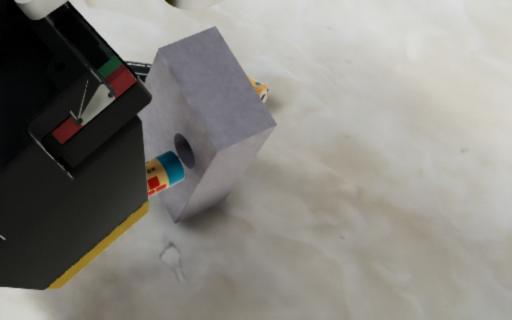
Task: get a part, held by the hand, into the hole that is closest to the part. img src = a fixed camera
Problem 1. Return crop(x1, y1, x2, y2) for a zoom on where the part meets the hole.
crop(130, 90, 240, 200)
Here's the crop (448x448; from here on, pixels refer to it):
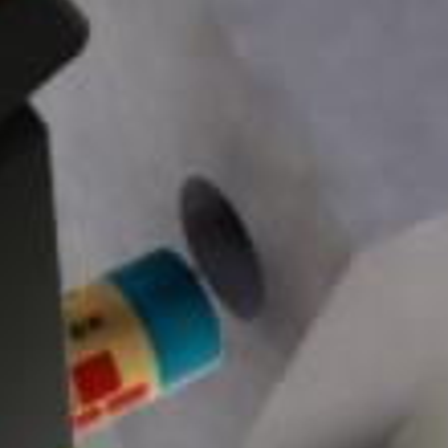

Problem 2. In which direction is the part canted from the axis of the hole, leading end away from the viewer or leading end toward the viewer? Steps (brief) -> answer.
Leading end at (196, 302)
10 mm back along its center line: (82, 358)
If it were straight, that would be at (83, 354)
The difference has a component of 2.8 px away from the viewer
At about 4.6 px/mm, that's 2.8 / 4.6 = 0.6 mm
Its back end leans asin(0.6 / 10) = 3° that way, so its leading end points toward the viewer
=> Toward

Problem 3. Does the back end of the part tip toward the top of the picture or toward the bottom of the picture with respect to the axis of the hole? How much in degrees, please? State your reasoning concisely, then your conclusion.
Leading end at (196, 302)
10 mm back along its center line: (82, 358)
If it were straight, that would be at (83, 354)
The difference has a component of 3.1 px toward the bottom of the picture
At about 13.31 px/mm, that's 3.1 / 13.31 = 0.2 mm
Its back end leans asin(0.2 / 10) = 1° that way, so its leading end points toward the top of the picture
=> Down, 1°
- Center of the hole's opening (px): (221, 248)
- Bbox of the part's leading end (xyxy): [162, 242, 231, 363]
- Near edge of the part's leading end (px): (216, 294)
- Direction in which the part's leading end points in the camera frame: [0.83, -0.41, 0.38]
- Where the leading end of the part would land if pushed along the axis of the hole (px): (242, 281)
